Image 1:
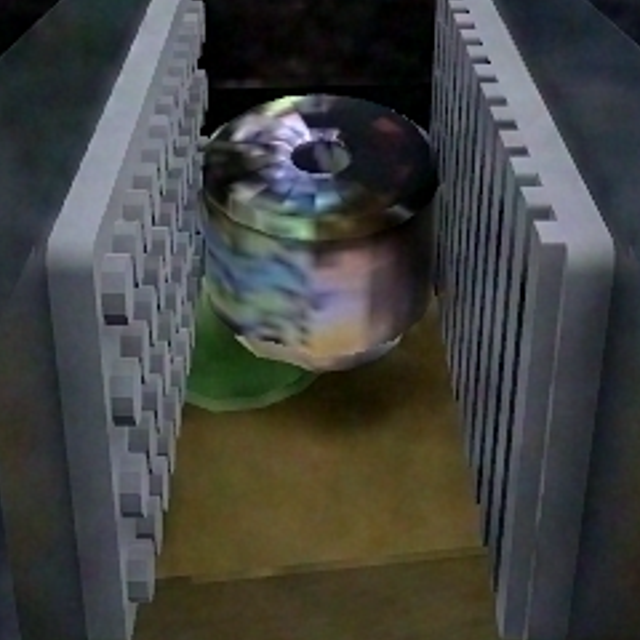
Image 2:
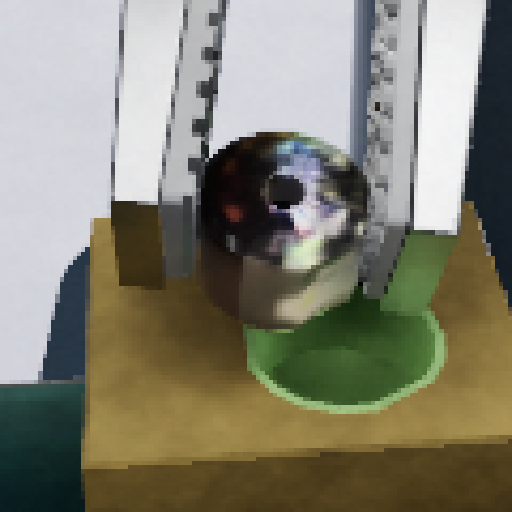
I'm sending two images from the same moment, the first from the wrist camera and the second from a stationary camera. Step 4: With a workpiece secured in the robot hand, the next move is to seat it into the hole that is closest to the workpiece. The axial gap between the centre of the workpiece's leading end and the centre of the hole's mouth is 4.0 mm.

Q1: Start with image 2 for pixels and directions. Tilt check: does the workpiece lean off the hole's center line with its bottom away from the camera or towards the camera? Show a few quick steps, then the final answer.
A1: If it were straight, the workpiece would be seen about 51° from end-on
It's seen about 36° from end-on
Its back end leans 51 - 36 = 15° towards the camera, so its bottom points away from the camera
Final answer: Away

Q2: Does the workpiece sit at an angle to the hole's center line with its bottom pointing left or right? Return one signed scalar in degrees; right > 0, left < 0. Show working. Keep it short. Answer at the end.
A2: Bottom at (273, 283)
10 mm back along its center line: (280, 229)
If it were straight, that would be at (274, 212)
The difference has a component of 6.8 px right
At about 9.09 px/mm, that's 6.8 / 9.09 = 0.7 mm
Its back end leans asin(0.7 / 10) = 4° that way, so its bottom points left
Final answer: -4

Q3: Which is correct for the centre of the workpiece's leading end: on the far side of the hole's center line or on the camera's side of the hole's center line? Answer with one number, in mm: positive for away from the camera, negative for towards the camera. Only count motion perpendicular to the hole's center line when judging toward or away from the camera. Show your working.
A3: Image 2: bottom at (273, 283), hole at (343, 340)
Image 1: bottom at (318, 323), hole at (222, 297)
Let g be the gap along the axis, d the offset away from image 2's camera, and s the offset to the right in image 2
s ≈ -8.2 mm
In image 2 it looks 6.1 mm out along the axis: 0.76 g + 0.65 d + 0.02 s = 6.1
In image 1 it looks -1.7 mm out along the axis: 0.57 g - 0.82 d - 0.02 s = -1.7
Solving: g = 3.9 mm, d = 5.0 mm
Final answer: 5.0
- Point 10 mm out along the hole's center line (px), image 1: (225, 228)
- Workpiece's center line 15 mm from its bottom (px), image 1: (320, 174)
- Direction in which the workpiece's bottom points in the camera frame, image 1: [0.01, 0.69, 0.73]
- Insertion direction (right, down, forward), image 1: [-0.07, 0.47, 0.88]
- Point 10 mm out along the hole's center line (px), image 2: (346, 271)
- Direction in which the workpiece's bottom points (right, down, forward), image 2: [-0.10, 0.66, 0.74]
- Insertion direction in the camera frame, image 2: [-0.03, 0.84, 0.54]
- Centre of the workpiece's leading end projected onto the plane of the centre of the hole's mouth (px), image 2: (273, 310)
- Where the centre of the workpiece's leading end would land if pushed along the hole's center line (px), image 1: (314, 348)

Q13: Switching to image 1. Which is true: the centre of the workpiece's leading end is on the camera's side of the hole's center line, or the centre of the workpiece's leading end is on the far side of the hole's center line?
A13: Camera's side

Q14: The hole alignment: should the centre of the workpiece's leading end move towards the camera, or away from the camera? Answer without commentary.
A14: Away
